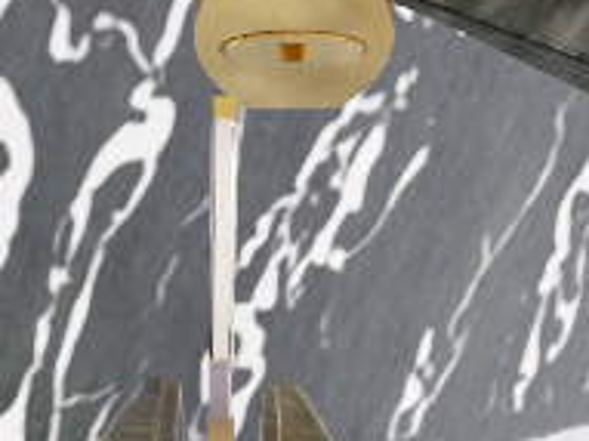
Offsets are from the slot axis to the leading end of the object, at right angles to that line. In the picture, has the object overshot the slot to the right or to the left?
It has overshot to the left.

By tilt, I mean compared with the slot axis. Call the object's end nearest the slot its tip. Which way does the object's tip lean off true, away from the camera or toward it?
Toward

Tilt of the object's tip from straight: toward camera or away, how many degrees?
Toward, 9°
